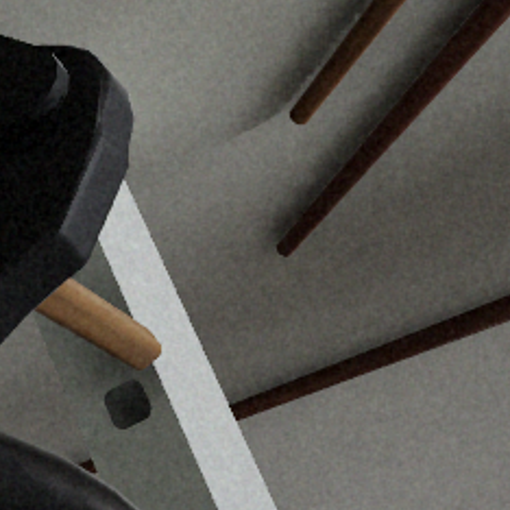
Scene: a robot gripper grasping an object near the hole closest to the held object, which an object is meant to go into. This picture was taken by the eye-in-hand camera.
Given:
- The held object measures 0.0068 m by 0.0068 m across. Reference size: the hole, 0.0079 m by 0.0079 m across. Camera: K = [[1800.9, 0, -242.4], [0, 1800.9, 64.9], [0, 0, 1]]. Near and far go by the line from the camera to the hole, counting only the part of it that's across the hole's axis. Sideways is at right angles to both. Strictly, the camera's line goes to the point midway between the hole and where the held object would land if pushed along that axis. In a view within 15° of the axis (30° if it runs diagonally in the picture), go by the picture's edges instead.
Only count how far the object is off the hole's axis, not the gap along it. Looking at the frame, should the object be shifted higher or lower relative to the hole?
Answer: Lower
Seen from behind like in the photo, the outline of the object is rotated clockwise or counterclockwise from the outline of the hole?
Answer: counterclockwise
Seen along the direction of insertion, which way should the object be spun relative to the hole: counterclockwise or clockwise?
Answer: It should be spun clockwise.
